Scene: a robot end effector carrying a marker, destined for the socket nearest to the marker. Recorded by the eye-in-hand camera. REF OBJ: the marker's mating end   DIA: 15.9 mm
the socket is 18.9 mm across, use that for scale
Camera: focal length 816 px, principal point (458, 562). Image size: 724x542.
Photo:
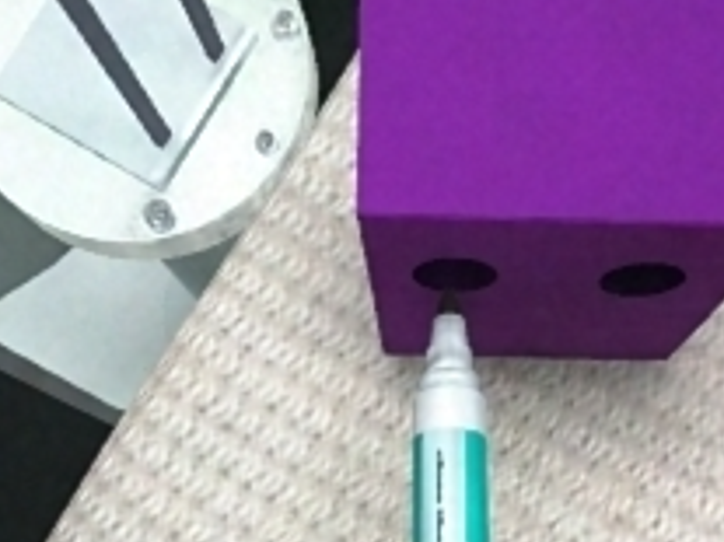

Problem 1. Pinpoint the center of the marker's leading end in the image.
(449, 290)

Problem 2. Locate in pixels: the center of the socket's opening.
(455, 275)

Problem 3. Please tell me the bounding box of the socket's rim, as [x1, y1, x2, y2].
[411, 257, 498, 292]

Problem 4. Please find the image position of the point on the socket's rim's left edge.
(411, 275)

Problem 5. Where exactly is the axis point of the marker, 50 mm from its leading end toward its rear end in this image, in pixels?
(450, 504)

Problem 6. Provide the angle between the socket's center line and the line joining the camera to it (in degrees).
68 degrees

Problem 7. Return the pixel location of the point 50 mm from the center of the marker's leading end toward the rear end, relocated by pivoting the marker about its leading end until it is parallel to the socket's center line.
(446, 513)

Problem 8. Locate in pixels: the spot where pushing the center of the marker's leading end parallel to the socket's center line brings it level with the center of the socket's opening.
(449, 283)

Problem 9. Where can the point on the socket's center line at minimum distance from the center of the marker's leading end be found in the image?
(454, 283)

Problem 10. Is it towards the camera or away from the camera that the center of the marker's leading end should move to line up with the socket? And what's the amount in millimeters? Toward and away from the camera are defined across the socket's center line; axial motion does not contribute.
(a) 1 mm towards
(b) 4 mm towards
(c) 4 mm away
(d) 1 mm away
b

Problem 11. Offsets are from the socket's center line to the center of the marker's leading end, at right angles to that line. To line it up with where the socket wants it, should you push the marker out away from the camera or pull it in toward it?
Pull in

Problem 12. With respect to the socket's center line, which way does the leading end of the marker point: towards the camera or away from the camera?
Away

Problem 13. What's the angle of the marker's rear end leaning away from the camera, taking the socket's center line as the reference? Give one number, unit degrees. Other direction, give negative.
-11

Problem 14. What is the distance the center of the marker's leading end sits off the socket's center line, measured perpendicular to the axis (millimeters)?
4 mm
